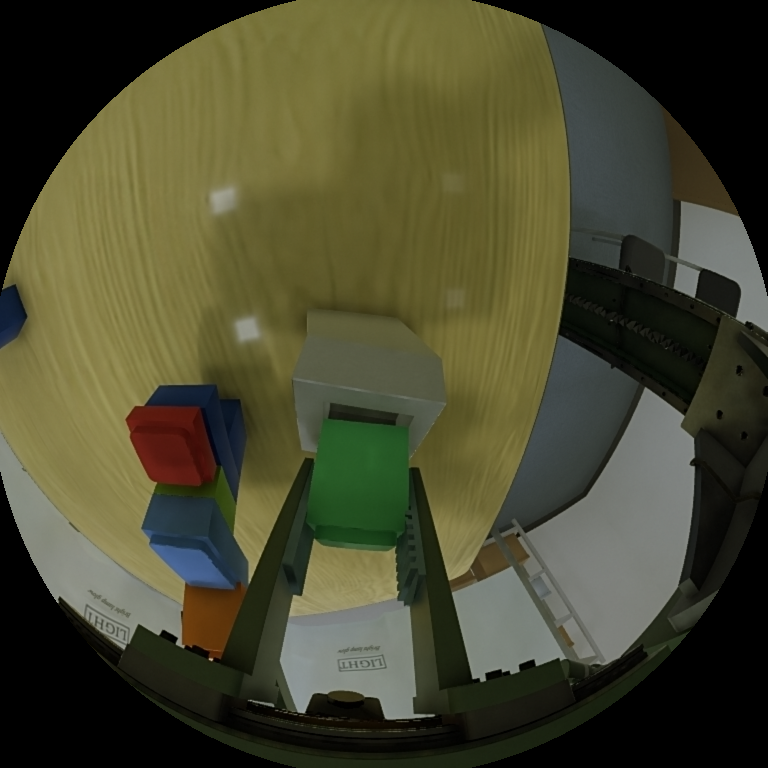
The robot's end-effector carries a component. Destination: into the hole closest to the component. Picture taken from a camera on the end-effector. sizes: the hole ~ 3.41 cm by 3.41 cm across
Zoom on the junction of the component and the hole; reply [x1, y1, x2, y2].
[270, 390, 470, 590]
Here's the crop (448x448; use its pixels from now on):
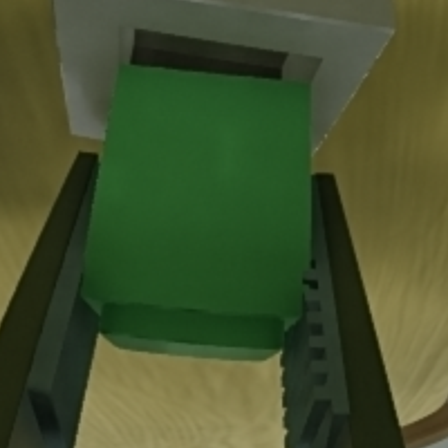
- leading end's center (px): (211, 116)
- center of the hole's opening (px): (209, 93)
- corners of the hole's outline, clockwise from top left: (118, 25), (324, 58), (278, 143), (118, 118)
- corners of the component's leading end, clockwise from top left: (119, 62), (311, 81), (283, 157), (132, 142)
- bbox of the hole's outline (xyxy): [118, 25, 324, 143]
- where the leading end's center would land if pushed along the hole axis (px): (212, 101)
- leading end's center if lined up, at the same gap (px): (207, 108)

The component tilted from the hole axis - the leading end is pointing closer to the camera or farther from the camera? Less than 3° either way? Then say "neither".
neither

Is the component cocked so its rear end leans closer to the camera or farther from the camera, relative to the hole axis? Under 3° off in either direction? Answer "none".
none

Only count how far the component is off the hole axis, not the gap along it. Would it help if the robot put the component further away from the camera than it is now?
No

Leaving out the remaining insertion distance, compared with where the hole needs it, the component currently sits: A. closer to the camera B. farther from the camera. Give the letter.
B

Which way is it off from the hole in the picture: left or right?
Right

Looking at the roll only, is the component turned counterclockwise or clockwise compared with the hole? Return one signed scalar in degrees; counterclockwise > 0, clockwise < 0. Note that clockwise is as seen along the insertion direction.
+4.9

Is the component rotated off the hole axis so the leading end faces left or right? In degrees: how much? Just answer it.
0.7° left
